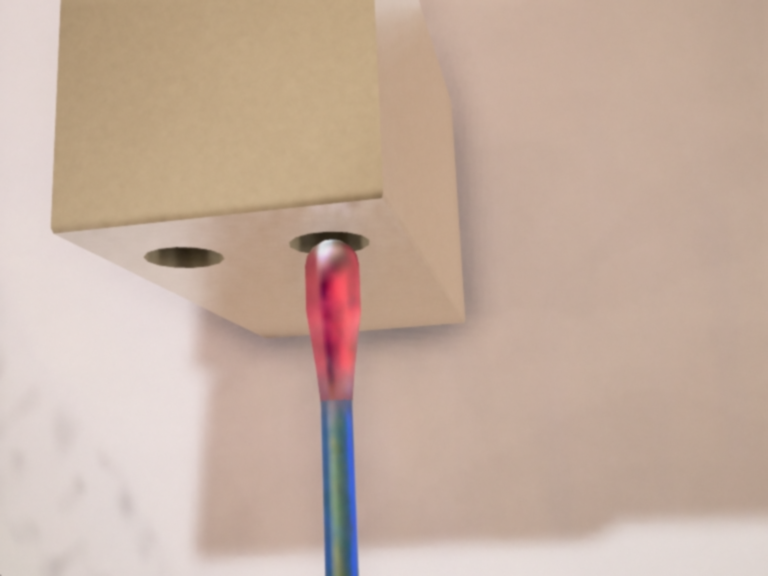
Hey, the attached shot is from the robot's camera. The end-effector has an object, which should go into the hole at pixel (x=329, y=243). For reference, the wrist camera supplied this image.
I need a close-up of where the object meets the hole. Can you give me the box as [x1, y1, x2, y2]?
[70, 100, 520, 550]
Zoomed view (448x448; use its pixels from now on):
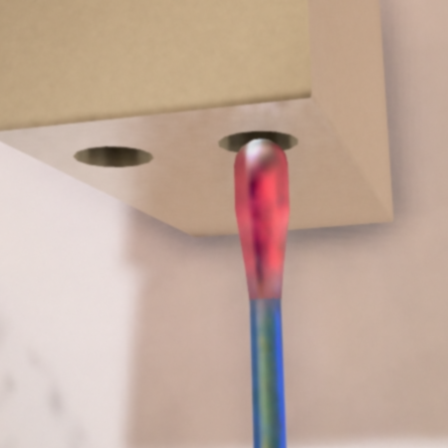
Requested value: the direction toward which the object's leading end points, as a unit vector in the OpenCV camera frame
[-0.04, -0.98, 0.22]
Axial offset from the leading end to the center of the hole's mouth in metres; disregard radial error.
0.0021 m
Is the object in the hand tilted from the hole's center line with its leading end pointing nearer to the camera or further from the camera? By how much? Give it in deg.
1° nearer
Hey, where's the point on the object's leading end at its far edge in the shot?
x=260, y=145
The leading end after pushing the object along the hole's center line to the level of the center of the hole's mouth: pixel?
x=259, y=121
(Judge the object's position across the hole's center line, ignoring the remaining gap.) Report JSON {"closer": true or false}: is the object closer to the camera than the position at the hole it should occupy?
{"closer": true}
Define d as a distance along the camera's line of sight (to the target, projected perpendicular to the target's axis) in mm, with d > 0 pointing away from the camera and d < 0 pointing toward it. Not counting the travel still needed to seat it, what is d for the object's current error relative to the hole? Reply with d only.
-8.4
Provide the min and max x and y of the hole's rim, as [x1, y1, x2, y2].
[218, 131, 298, 153]
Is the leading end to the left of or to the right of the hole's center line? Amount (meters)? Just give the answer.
0.0002 m right
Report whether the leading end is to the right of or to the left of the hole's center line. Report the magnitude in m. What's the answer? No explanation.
0.0002 m right
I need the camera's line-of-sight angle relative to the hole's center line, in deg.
74
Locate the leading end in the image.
x=260, y=139
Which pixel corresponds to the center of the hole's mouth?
x=258, y=142
